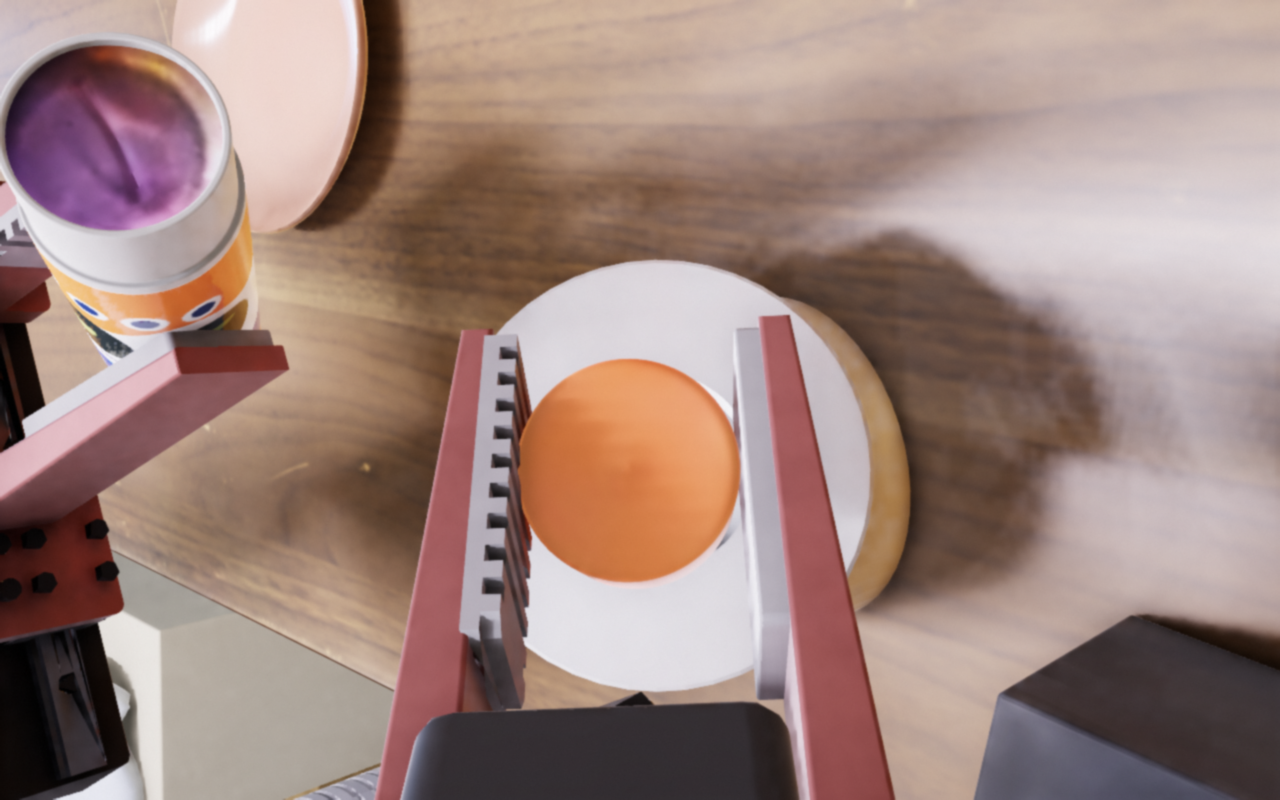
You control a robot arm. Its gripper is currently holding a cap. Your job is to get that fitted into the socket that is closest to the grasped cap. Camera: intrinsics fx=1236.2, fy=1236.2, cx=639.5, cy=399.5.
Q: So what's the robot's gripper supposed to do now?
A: Swing the cap's tail end 2° down in the image, pivoting on its leading end. Move the cap 4.5 mm up in the image. Then guide it straight in.
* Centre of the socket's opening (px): [655, 470]
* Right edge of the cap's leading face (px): [735, 488]
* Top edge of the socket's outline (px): [655, 372]
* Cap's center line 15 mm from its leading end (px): [631, 476]
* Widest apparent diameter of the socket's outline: 198 px
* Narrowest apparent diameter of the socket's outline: 196 px
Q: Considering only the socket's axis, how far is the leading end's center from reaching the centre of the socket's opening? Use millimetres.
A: Unclear when looking along the axis: probably 19 to 40 mm. A side view would settle it.
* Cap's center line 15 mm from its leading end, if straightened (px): [627, 480]
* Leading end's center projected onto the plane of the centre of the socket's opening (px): [648, 498]
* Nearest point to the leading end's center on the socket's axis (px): [644, 455]
